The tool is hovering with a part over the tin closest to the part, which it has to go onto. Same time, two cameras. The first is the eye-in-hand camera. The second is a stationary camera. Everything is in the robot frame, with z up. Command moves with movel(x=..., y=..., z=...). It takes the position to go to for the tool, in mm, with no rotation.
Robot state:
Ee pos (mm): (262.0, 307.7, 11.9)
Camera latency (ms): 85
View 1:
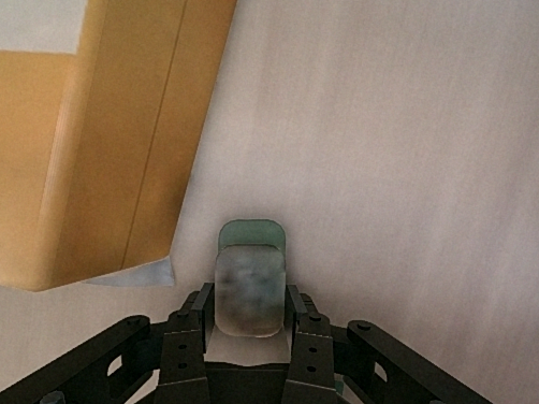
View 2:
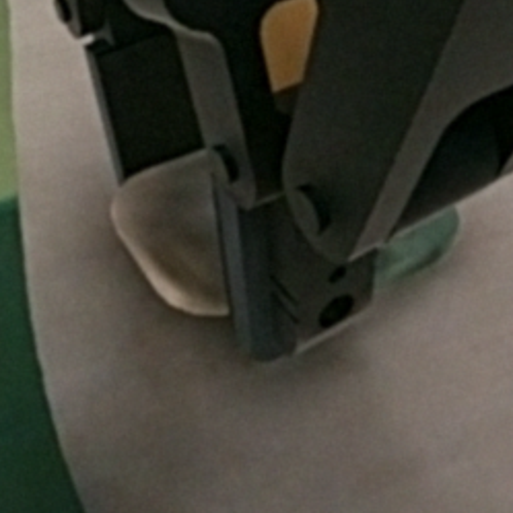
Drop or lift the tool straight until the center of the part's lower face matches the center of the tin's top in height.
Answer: movel(x=262.0, y=307.7, z=6.5)
